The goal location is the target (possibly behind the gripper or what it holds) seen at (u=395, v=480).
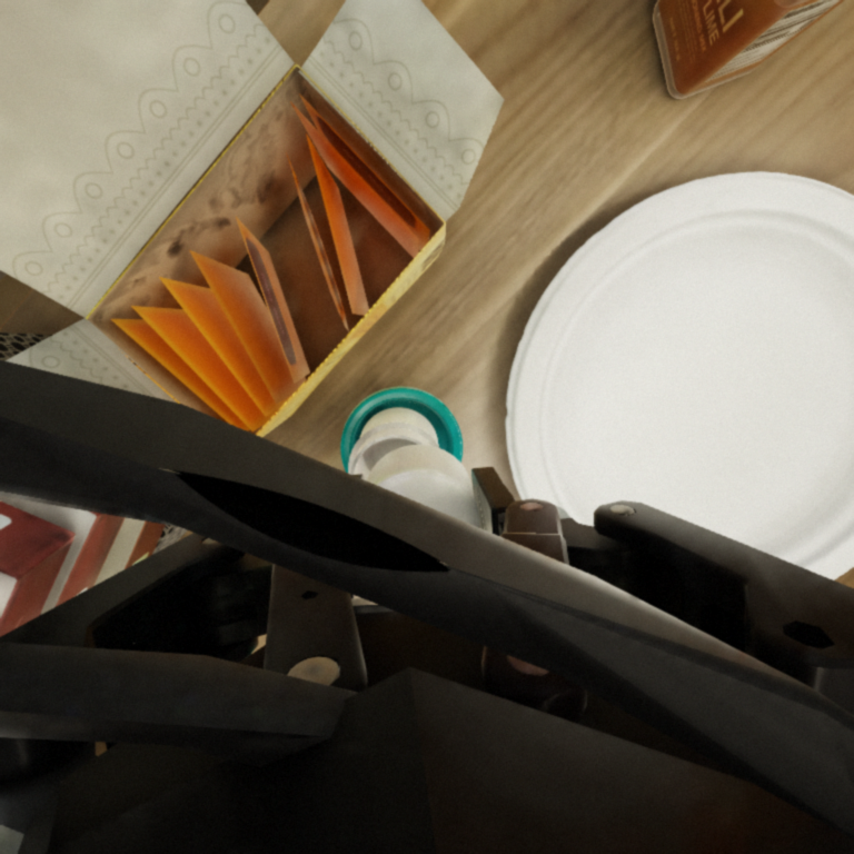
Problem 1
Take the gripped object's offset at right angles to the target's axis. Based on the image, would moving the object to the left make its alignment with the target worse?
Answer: No
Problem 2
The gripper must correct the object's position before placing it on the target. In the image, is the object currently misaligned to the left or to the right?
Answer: To the right
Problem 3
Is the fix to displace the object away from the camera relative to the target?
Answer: No
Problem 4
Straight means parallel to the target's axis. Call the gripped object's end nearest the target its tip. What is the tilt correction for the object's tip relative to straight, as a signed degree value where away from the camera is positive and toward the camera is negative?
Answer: +7°
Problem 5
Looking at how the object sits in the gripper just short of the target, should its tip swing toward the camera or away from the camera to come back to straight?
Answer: Its tip should swing 7° away from the camera.
